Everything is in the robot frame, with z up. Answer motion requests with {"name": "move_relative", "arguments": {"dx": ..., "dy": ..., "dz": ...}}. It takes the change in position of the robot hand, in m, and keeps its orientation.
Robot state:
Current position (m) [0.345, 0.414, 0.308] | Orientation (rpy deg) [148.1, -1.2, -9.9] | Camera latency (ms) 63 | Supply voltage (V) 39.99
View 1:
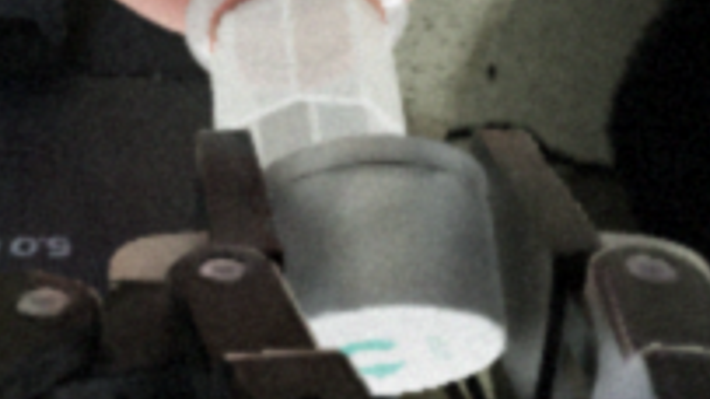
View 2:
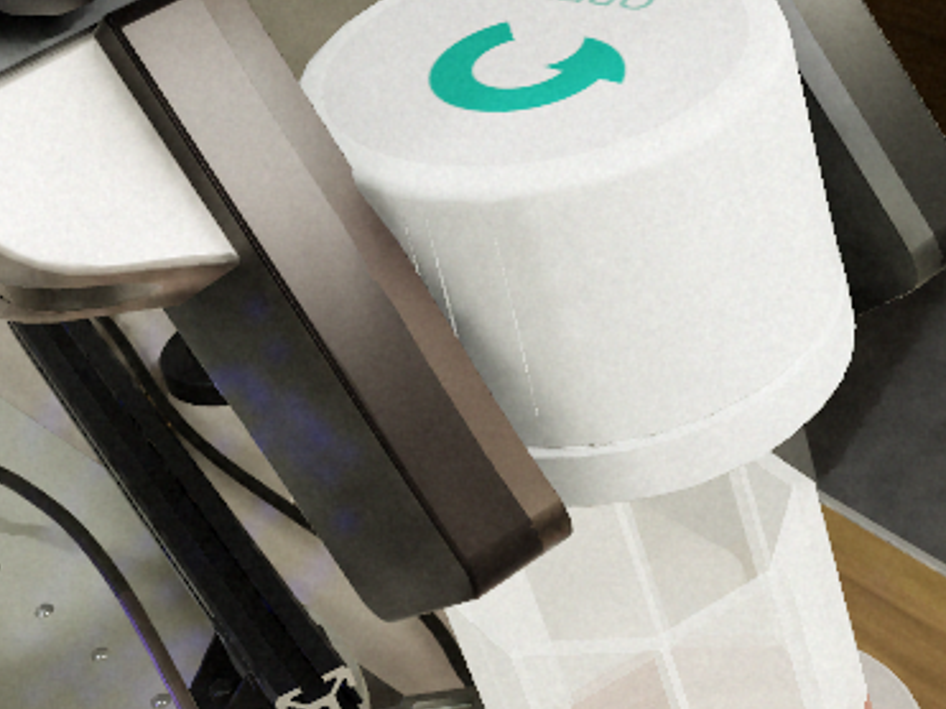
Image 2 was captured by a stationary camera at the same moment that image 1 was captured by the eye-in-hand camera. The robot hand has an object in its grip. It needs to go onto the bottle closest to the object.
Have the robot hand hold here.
{"name": "move_relative", "arguments": {"dx": 0.000, "dy": 0.000, "dz": 0.000}}
